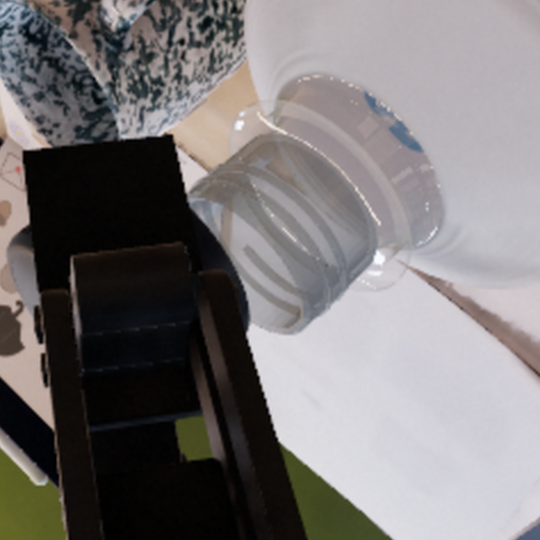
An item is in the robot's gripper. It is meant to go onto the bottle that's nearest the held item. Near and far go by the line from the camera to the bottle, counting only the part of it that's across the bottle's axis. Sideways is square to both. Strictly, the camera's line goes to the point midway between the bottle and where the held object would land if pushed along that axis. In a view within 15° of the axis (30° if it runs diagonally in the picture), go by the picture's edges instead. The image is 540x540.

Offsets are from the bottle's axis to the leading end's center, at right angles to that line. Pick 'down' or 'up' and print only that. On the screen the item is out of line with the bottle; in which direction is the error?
up
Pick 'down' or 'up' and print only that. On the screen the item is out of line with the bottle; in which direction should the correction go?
down
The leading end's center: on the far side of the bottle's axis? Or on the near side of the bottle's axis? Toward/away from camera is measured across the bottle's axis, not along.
far side
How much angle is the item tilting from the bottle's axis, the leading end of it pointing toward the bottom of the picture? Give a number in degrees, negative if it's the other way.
0
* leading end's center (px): [169, 253]
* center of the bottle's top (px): [237, 267]
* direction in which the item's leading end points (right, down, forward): [0.72, -0.59, 0.37]
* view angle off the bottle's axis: 65°
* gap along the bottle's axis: 5.1 mm
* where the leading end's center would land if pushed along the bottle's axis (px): [195, 232]
